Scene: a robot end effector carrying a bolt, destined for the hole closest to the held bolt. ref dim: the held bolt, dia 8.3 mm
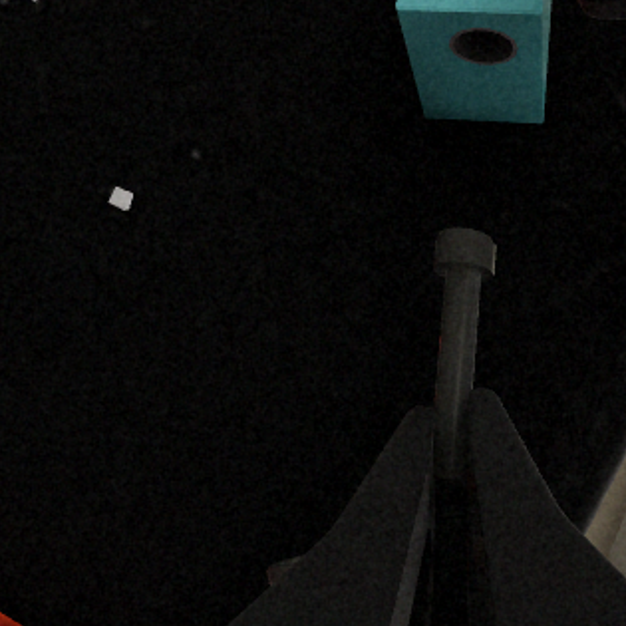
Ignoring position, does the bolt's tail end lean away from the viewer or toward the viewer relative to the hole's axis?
toward
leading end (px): x=466, y=237
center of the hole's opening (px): x=483, y=47
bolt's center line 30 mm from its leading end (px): x=446, y=457
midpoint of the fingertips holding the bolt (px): x=452, y=431
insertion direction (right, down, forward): [0.07, -0.93, 0.37]
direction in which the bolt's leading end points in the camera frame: [0.07, -0.91, 0.41]
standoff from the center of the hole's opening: 30.4 mm
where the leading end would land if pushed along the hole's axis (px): x=486, y=47
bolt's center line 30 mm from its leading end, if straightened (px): x=445, y=458
